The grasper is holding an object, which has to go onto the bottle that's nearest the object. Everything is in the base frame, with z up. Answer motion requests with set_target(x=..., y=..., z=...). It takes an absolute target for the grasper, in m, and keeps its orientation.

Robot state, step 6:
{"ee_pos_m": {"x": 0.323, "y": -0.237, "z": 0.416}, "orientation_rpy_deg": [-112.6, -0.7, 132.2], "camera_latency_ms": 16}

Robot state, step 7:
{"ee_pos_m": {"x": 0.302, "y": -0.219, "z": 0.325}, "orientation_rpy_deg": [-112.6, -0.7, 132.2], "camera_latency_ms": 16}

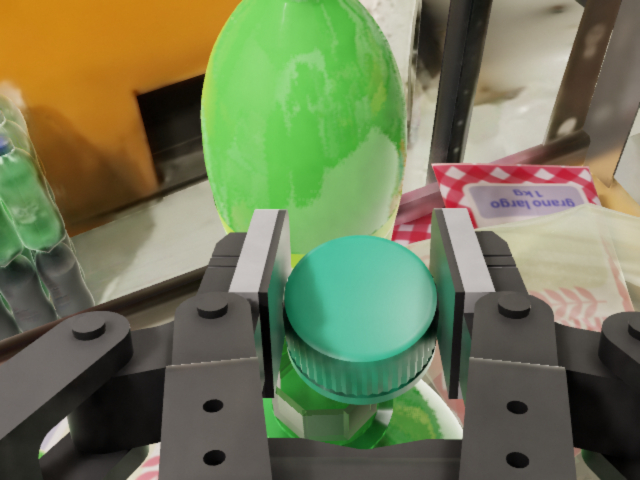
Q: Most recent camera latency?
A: 16 ms
